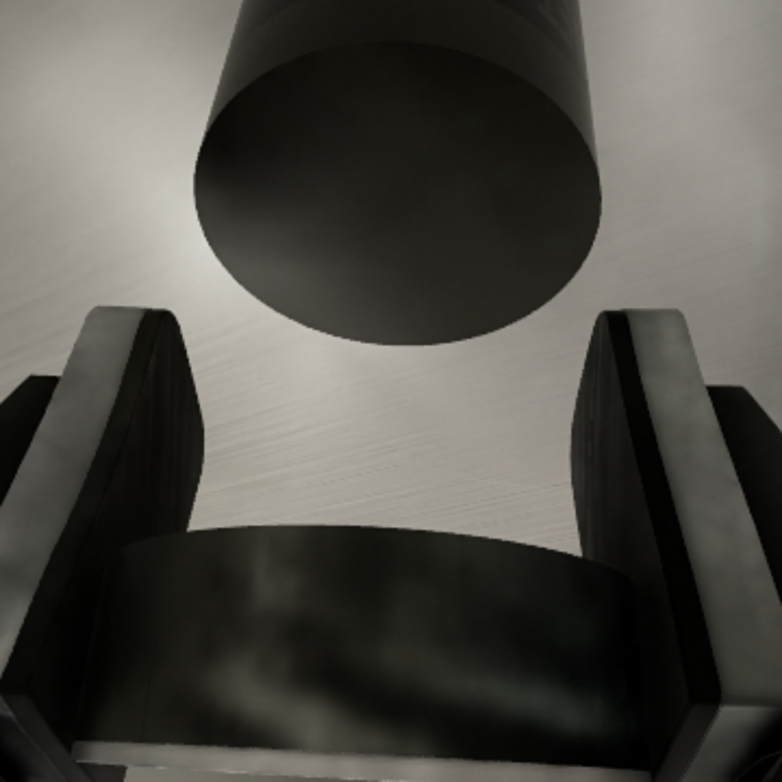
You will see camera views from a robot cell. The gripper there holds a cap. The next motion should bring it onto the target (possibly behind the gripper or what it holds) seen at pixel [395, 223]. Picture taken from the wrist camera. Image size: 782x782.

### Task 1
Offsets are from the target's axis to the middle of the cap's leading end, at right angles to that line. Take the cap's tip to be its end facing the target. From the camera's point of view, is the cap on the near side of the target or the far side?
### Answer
The far side.
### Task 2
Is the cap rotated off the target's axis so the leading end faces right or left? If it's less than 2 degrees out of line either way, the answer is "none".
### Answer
none
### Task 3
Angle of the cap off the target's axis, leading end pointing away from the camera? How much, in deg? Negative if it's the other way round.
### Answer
-10
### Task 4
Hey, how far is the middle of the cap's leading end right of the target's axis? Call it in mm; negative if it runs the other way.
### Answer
0.4
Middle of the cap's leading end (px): (371, 593)
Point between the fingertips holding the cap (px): (384, 361)
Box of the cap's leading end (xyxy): [104, 524, 637, 632]
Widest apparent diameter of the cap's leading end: 534 px
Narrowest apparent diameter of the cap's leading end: 104 px
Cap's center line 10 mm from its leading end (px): (363, 730)
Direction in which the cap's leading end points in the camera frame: [0.05, -0.91, 0.41]
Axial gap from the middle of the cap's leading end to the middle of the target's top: 37.3 mm
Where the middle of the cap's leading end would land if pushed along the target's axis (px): (397, 248)
